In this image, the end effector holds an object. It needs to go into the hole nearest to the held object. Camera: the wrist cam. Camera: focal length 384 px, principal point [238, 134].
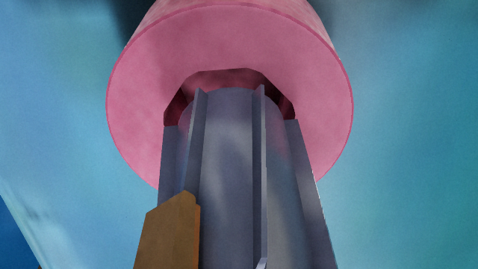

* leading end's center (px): [231, 129]
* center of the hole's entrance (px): [229, 126]
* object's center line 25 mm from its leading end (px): [236, 181]
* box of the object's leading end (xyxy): [178, 87, 283, 165]
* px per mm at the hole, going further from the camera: 2.2
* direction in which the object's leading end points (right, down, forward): [-0.08, -0.69, 0.72]
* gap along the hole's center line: 0.0033 m
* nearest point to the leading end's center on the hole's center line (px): [229, 131]
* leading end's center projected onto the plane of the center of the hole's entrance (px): [231, 124]
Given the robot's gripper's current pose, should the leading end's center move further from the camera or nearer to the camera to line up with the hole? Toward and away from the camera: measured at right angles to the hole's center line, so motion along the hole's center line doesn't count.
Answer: further
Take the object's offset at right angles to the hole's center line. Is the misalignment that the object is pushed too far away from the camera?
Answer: No
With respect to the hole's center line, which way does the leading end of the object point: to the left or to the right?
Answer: left
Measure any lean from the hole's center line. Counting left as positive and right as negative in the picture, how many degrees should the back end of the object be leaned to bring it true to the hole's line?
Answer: 5°
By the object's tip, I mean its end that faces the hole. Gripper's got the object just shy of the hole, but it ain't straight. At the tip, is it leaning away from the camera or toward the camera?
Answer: Toward
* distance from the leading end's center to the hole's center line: 0.0010 m
